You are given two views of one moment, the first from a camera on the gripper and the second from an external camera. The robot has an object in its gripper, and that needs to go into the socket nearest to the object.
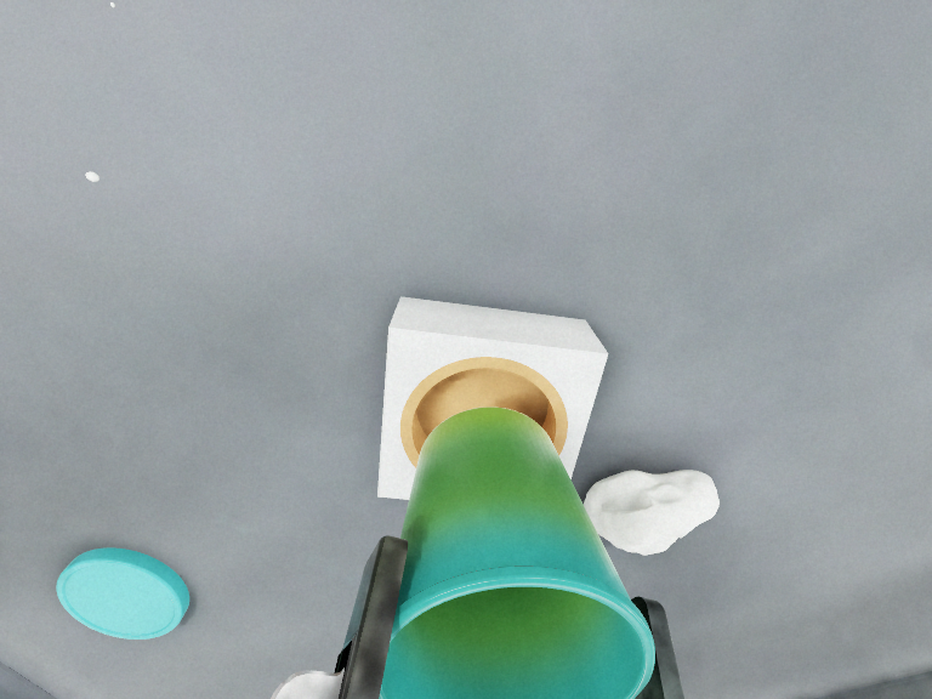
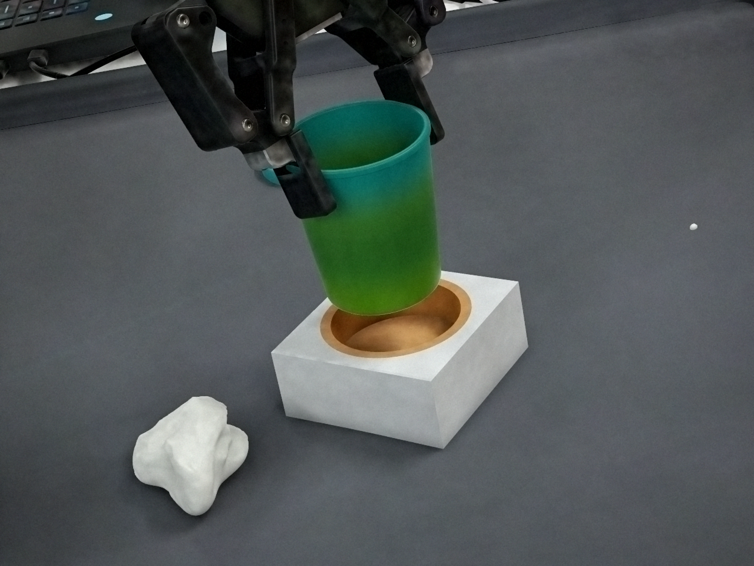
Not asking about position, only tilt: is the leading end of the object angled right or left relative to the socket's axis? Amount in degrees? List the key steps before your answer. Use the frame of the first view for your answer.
Leading end at (486, 461)
50 mm back along its center line: (499, 576)
If it were straight, that would be at (495, 576)
The difference has a component of 4.4 px right
At about 3.53 px/mm, that's 4.4 / 3.53 = 1.2 mm
Its rear end leans asin(1.2 / 50) = 1° that way, so its leading end points left
Final answer: 1° left
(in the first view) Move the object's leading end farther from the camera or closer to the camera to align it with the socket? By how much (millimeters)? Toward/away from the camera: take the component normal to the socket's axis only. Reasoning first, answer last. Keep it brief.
The first view: leading end at (486, 461), socket at (483, 432)
The second view: leading end at (384, 285), socket at (395, 315)
Let g be the gap along the axis, d the offset away from the first view's camera, and s the offset to the right in the first view
s ≈ 0.2 mm
In the first view it looks 11.2 mm out along the axis: 0.58 g + 0.81 d = 11.2
In the second view it looks 14.0 mm out along the axis: 0.86 g + 0.2 d - 0.47 s = 14.0
Solving: g = 15.8 mm, d = 2.5 mm
Final answer: 2.5 mm closer
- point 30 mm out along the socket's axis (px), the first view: (487, 482)
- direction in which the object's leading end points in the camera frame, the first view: [-0.03, -0.43, 0.90]
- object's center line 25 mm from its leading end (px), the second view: (374, 238)
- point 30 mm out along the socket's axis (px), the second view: (384, 258)
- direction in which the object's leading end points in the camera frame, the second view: [0.18, 0.84, 0.51]
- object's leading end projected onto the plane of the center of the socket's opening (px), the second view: (390, 315)
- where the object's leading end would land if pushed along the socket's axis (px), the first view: (484, 436)
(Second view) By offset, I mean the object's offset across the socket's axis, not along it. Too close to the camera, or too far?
Too far.
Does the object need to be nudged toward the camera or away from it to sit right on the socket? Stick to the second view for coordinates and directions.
Toward it
